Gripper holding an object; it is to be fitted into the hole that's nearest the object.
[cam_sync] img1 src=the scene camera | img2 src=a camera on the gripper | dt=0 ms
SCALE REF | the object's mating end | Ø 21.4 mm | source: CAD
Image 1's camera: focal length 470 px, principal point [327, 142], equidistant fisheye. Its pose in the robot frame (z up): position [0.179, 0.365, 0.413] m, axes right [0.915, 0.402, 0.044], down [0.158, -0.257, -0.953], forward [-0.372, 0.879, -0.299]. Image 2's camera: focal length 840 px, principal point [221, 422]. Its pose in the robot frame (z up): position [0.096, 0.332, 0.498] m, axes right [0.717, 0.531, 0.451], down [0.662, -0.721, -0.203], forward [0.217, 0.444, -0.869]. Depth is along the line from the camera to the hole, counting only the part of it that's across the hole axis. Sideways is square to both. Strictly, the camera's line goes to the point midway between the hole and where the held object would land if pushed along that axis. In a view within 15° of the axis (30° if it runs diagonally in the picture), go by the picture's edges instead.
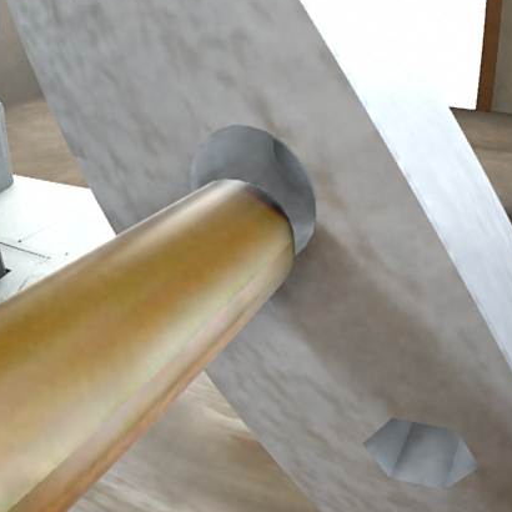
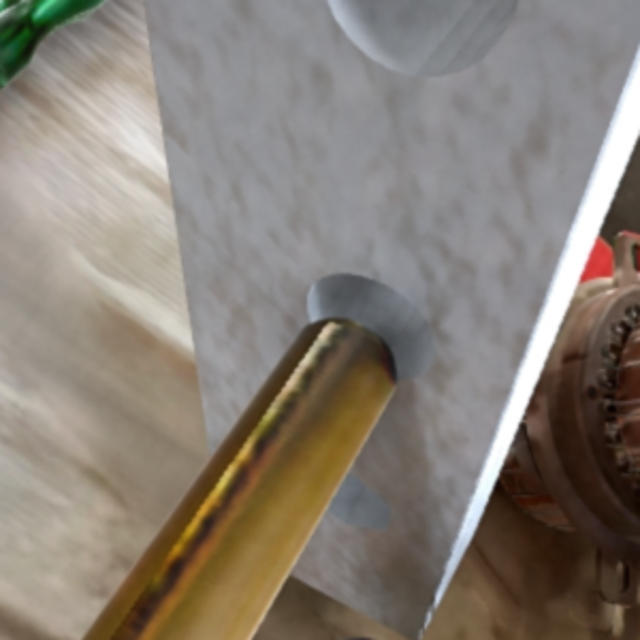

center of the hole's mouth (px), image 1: [248, 197]
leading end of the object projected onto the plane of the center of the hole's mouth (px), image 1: [256, 224]
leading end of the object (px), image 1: [250, 229]
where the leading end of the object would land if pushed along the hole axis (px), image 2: [359, 342]
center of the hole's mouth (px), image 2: [369, 329]
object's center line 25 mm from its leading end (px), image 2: [287, 449]
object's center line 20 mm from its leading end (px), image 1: [176, 286]
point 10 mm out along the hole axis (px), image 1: [214, 219]
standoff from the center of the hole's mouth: 2 mm
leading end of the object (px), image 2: [354, 351]
